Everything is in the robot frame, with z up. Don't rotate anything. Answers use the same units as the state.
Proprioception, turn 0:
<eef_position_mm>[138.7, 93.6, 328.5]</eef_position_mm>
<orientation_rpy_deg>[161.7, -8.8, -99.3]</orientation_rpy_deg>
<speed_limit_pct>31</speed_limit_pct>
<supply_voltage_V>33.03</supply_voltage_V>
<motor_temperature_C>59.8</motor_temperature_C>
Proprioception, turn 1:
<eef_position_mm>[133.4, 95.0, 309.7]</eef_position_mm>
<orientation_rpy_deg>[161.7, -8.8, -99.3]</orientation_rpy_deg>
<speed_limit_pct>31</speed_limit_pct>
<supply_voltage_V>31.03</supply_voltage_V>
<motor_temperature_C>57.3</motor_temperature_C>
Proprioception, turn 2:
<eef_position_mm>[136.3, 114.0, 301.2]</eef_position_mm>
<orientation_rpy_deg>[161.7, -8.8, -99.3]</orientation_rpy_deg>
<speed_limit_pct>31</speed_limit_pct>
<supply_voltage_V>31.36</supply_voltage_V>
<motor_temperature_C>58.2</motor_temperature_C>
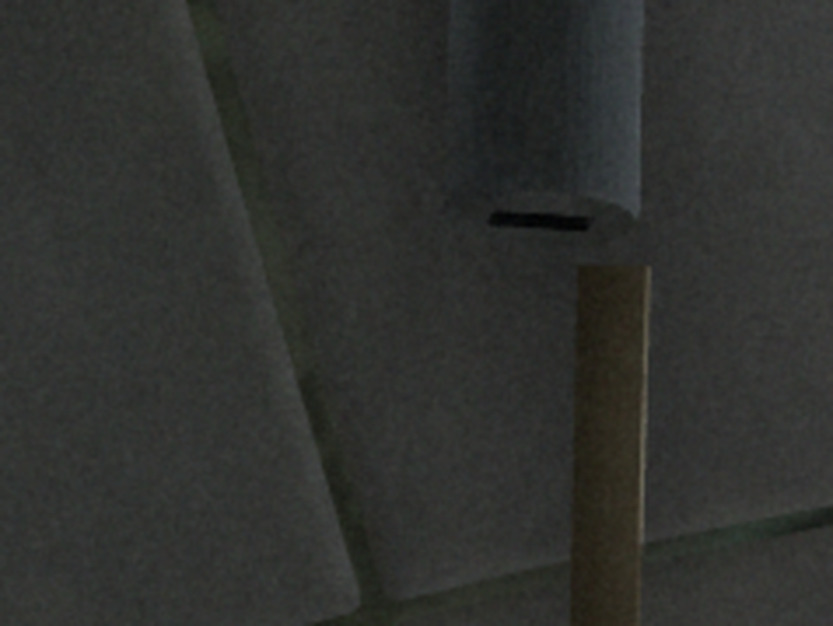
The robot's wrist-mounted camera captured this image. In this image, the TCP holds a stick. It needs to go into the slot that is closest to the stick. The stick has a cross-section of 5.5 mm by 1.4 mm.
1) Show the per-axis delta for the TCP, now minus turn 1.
[2.9, 19.0, -8.5]
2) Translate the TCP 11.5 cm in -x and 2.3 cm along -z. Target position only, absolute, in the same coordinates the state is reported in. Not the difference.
[21.3, 114.0, 278.2]
